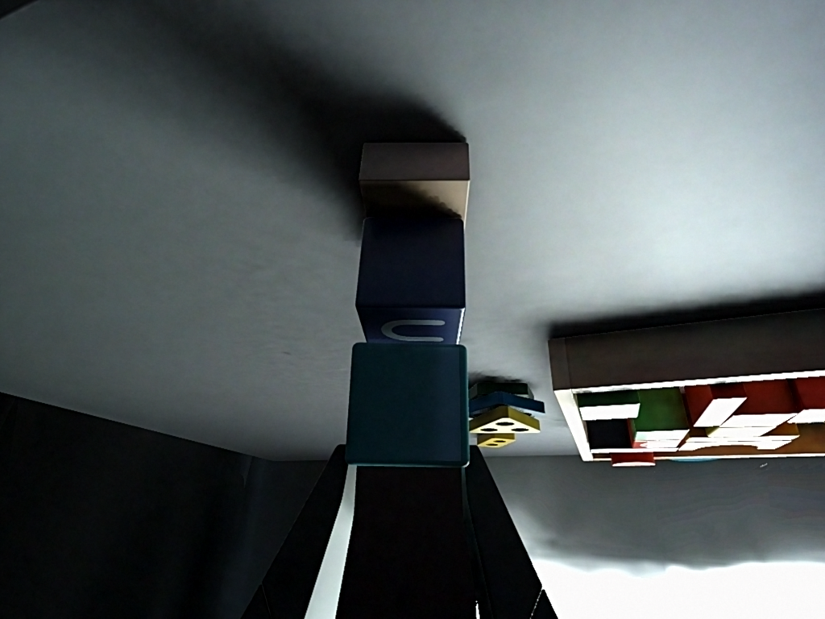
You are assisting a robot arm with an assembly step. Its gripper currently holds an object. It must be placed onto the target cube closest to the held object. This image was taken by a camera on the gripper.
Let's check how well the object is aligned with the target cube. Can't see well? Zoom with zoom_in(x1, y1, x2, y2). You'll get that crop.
zoom_in(280, 260, 540, 520)
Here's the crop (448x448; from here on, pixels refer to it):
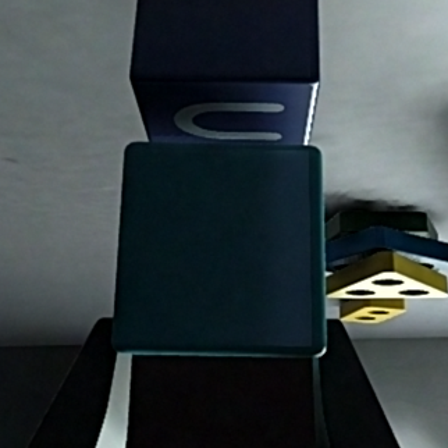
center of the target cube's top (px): x=226, y=120
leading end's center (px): x=222, y=163
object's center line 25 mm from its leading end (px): x=219, y=324
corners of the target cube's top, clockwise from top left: x=125, y=78, x=322, y=81, x=309, y=154, x=149, y=151
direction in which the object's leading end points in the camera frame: [0.02, -0.95, 0.32]
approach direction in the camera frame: [0.03, -0.89, 0.45]
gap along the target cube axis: 7.5 mm
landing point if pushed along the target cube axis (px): x=224, y=121
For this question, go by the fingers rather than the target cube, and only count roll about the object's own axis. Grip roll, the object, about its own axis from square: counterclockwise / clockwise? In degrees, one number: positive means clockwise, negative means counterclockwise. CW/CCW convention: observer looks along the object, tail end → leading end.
3
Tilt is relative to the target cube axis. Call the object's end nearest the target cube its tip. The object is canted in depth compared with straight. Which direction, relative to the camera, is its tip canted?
Toward the camera
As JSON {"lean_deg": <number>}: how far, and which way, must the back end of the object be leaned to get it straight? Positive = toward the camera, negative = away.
{"lean_deg": 8}
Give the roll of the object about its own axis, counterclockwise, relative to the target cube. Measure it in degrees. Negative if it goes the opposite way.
-3
